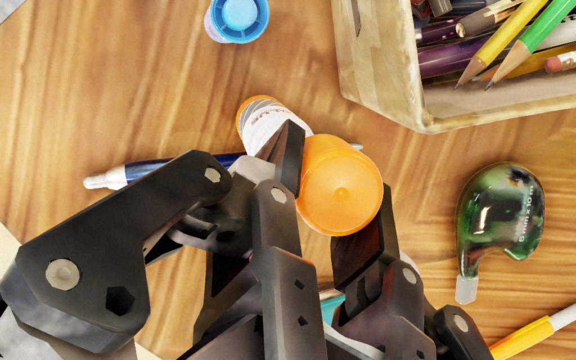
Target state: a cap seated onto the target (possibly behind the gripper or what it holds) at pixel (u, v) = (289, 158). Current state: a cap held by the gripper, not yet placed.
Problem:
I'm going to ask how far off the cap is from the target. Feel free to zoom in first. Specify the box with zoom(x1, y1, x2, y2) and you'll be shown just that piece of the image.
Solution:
zoom(210, 80, 410, 280)
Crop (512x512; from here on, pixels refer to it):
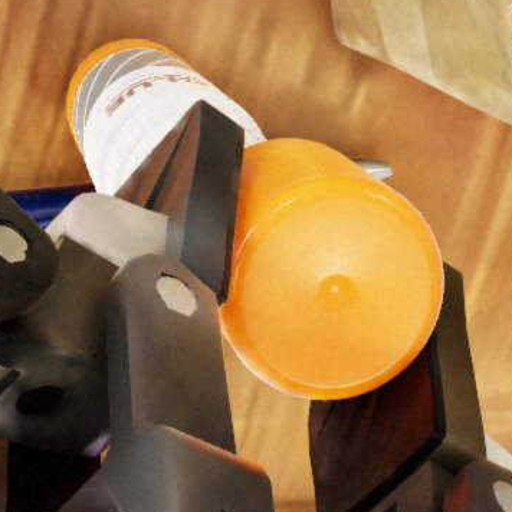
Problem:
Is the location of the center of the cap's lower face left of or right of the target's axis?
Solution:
Right
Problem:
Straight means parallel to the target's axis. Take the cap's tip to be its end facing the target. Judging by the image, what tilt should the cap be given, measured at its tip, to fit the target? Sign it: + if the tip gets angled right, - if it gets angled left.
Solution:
3°
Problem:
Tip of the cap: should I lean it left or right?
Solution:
Right.
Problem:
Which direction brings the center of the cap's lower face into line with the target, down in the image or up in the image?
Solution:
Up
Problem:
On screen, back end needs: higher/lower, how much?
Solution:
Higher, 2°
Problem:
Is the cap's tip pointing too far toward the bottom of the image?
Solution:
No
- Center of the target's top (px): (203, 201)
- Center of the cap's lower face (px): (283, 240)
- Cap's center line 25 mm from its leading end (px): (340, 296)
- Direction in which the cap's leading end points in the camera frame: [-0.21, -0.27, 0.94]
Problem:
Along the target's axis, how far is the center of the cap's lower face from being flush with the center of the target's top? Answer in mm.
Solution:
Hard to tell from nearly end-on: roughly 4 to 25 mm. A look from the side would settle it.
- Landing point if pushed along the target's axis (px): (266, 221)
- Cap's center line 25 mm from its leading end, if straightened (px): (328, 290)
